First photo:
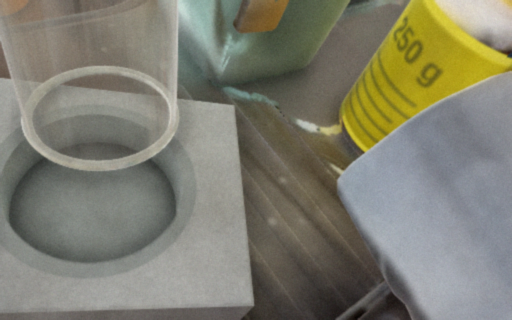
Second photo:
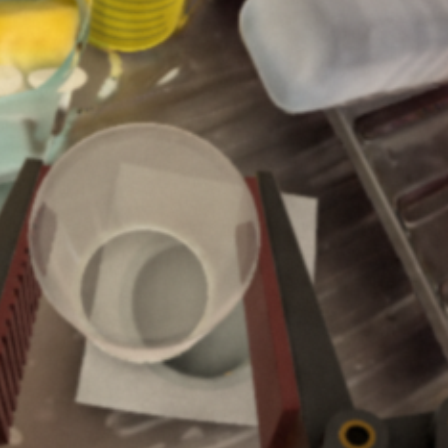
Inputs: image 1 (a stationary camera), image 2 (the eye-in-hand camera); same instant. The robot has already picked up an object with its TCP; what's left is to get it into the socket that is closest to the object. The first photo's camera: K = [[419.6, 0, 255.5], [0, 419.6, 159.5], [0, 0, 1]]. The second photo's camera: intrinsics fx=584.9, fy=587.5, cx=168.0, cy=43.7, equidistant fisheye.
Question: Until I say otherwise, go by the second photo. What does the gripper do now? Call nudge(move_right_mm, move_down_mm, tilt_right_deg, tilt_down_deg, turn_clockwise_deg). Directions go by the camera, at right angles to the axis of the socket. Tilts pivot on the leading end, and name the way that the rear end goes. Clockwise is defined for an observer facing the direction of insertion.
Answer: nudge(28.1, 4.0, 8, -5, 0)
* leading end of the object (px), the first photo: [104, 116]
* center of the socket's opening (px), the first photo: [97, 180]
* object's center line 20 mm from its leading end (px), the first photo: [99, 77]
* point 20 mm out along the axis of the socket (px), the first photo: [96, 151]
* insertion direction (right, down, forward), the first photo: [-0.28, 0.55, 0.78]
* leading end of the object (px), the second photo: [144, 291]
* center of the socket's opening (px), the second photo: [207, 303]
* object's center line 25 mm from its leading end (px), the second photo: [144, 284]
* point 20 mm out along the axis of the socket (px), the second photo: [219, 295]
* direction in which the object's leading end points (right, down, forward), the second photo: [-0.04, 0.50, 0.87]
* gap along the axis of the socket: 5 mm
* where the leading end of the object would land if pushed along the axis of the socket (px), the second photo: [142, 293]
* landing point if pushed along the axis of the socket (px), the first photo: [104, 123]

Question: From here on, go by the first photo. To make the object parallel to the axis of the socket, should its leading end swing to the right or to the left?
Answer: left

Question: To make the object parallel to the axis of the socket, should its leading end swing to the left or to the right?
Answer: left

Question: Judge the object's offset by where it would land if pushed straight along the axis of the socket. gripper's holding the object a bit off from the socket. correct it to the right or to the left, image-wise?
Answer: to the left

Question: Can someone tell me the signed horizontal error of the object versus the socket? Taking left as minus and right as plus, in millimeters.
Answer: +3 mm
